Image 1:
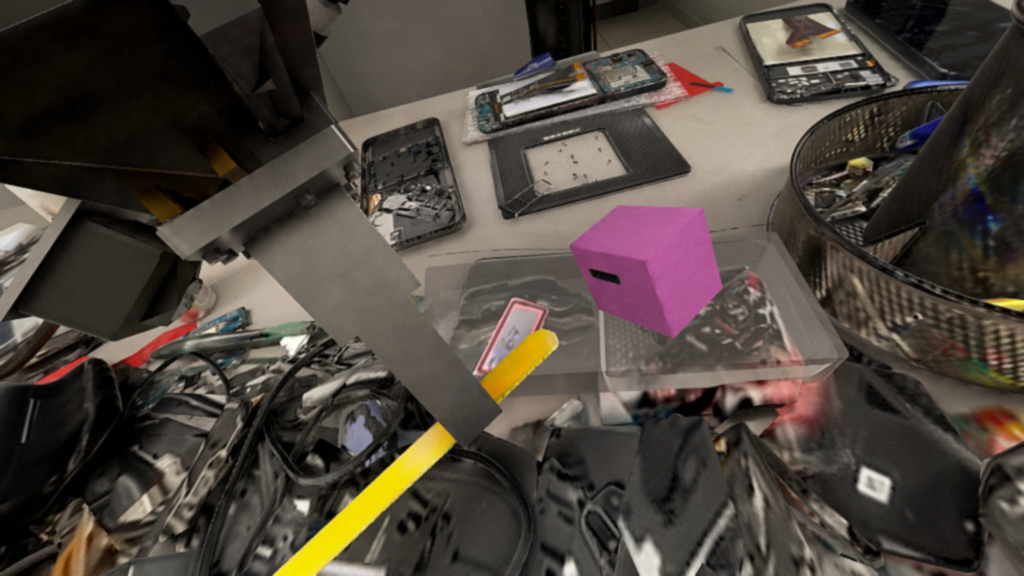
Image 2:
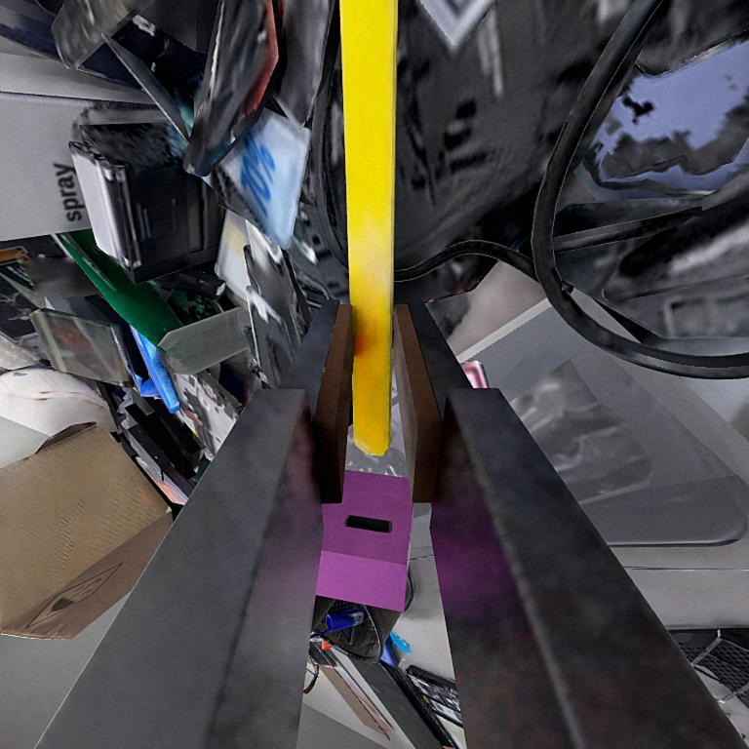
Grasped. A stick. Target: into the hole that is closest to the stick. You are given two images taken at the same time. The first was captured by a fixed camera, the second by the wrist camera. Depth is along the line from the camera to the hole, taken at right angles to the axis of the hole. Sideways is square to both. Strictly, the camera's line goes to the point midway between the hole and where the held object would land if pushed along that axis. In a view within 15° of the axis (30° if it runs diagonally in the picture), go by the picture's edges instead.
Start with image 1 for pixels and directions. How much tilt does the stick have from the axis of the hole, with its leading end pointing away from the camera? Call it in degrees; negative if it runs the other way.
-1
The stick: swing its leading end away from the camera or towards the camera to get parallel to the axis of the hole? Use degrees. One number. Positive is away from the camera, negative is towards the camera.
1
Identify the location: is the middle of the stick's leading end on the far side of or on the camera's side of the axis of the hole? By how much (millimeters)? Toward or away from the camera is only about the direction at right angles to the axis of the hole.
3.0 mm to the far side
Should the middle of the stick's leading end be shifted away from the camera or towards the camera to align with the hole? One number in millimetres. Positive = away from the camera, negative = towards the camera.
-3.0
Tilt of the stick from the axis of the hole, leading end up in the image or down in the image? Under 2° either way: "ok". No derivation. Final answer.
ok
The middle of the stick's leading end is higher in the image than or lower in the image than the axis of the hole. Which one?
lower
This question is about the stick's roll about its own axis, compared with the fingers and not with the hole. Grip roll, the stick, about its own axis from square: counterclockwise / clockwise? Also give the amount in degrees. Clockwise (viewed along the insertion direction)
27° clockwise
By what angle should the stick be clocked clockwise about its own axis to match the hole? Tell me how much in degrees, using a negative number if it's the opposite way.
-15
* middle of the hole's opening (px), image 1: [604, 276]
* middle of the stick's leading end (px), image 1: [553, 331]
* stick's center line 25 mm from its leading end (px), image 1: [502, 379]
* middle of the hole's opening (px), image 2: [368, 523]
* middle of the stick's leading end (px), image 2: [370, 455]
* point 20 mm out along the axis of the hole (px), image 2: [366, 484]
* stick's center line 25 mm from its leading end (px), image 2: [369, 385]
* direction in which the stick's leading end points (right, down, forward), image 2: [0.01, 0.86, 0.51]
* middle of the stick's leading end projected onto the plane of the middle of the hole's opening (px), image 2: [372, 514]
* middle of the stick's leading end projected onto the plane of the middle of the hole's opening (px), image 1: [606, 284]
